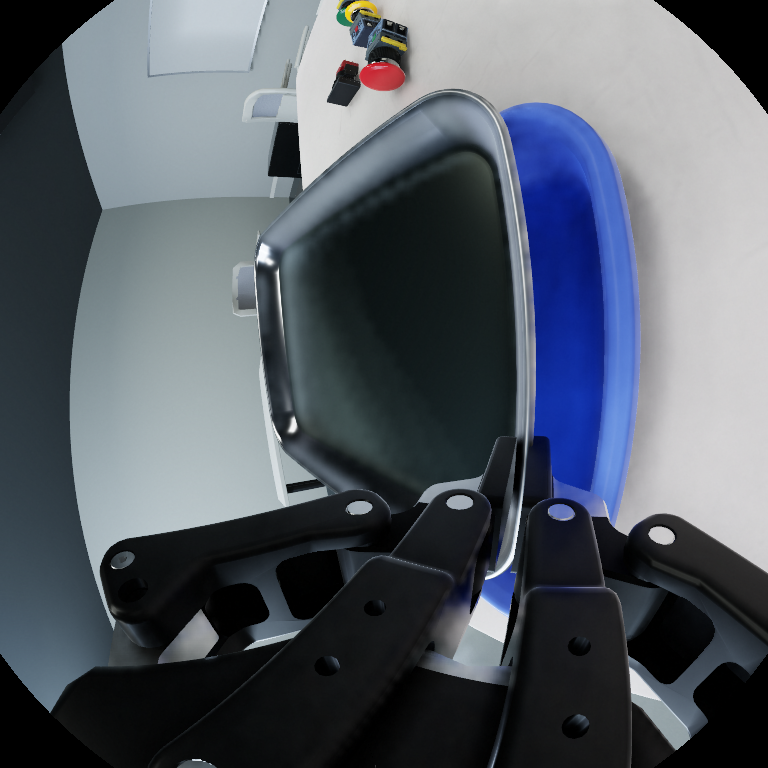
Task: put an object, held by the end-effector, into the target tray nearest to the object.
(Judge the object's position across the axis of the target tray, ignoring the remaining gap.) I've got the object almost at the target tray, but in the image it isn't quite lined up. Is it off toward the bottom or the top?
top

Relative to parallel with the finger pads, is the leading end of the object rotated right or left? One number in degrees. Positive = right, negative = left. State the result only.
26.4

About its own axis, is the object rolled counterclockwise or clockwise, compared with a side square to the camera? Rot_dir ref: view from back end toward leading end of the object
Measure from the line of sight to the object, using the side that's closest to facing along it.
Clockwise

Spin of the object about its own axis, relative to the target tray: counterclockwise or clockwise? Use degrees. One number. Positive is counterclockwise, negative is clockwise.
-1.4

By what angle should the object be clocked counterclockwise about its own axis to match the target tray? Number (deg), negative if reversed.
1.4

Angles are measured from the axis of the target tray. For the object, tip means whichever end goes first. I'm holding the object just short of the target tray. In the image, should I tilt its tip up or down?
Down

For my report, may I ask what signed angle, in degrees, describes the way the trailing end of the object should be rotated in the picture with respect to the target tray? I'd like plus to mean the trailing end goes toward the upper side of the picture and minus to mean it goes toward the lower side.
+4.2°

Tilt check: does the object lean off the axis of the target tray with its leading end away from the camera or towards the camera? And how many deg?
Away, 11.0 degrees

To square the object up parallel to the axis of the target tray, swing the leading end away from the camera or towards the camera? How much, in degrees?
Towards, 11.0 degrees

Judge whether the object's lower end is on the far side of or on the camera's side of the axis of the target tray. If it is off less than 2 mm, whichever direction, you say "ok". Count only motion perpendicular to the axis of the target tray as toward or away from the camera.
Camera's side

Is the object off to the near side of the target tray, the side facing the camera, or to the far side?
near

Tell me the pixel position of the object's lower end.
(350, 341)

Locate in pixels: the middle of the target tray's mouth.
(392, 367)

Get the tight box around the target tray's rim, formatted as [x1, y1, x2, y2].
[325, 85, 562, 643]

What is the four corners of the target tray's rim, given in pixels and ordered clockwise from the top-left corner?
(325, 255), (562, 85), (546, 643), (337, 458)

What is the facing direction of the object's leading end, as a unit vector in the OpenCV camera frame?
[0.79, -0.18, 0.58]

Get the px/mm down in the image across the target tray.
1.6

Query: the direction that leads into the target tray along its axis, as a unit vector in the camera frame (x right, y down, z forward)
[0.90, -0.10, 0.43]

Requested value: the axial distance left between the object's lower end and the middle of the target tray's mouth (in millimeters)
27.5 mm

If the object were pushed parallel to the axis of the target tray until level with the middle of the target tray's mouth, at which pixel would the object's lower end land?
(393, 339)

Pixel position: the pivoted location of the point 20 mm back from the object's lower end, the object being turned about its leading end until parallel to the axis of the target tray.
(315, 343)
